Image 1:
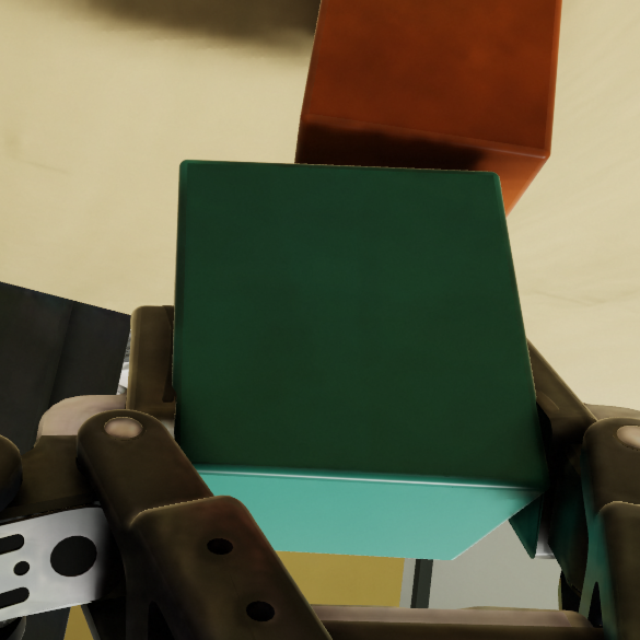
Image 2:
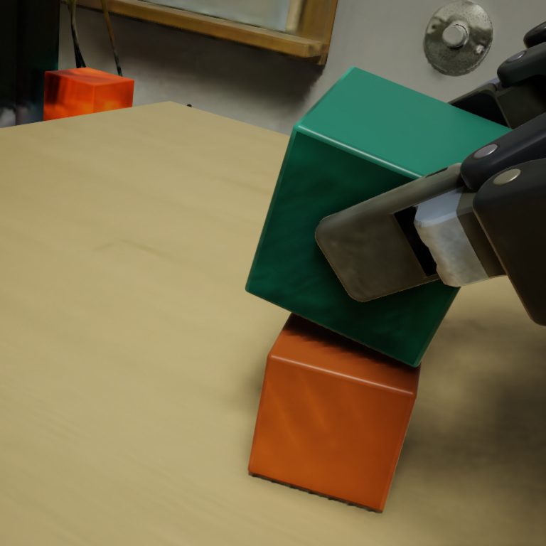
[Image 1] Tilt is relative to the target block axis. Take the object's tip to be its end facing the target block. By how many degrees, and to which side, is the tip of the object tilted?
11° to the left
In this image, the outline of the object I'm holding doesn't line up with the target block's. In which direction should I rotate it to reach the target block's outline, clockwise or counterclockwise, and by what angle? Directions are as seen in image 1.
Counterclockwise, 3°.
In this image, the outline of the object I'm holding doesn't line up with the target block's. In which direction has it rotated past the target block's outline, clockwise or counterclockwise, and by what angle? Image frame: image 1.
Clockwise, 3°.
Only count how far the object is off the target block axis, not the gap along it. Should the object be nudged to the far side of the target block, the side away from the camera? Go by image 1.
No
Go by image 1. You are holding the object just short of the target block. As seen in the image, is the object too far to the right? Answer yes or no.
No
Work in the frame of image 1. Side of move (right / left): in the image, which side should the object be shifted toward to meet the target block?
Right
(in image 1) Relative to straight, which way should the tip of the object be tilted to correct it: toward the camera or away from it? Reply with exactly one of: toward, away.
toward
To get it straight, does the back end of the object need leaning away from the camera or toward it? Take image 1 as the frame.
Away from the camera
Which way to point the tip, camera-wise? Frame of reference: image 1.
Toward the camera.
